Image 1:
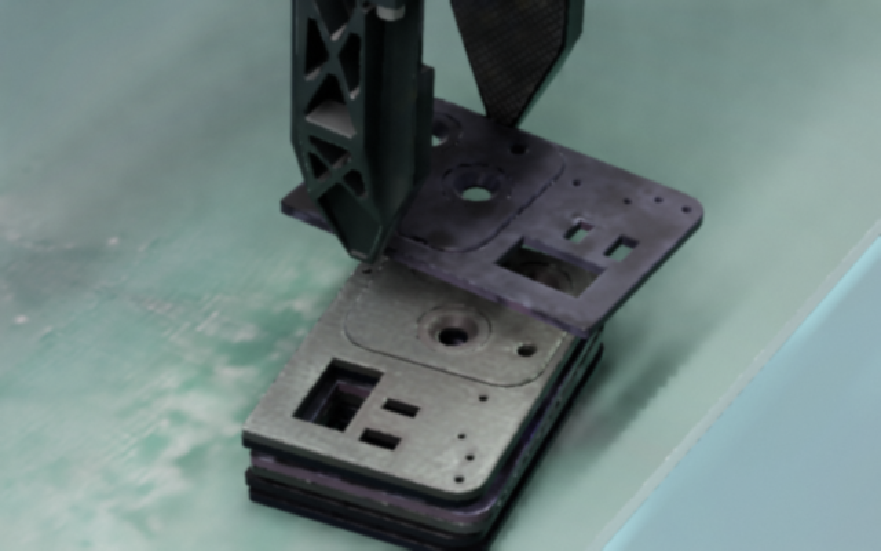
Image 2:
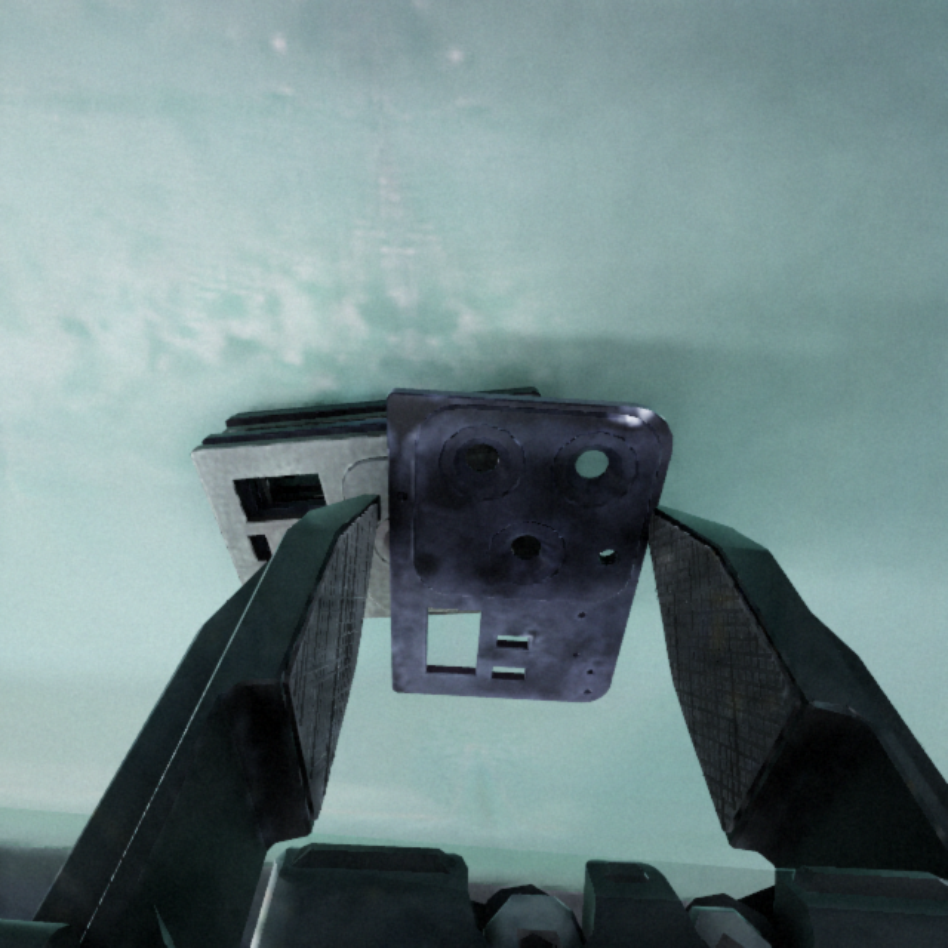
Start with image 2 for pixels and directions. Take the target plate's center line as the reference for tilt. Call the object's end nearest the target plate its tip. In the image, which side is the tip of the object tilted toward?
Left
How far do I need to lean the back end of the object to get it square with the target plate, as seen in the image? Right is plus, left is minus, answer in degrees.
-2°
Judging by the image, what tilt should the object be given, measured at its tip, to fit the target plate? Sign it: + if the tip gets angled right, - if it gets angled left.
2°
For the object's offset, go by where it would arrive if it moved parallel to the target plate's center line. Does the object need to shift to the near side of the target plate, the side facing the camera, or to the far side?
far
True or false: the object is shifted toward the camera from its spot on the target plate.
True
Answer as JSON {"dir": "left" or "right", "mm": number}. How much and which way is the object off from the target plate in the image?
{"dir": "right", "mm": 15}
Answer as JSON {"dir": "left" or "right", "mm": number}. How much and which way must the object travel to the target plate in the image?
{"dir": "left", "mm": 15}
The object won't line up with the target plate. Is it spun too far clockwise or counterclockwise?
It's spun 10° too far clockwise.
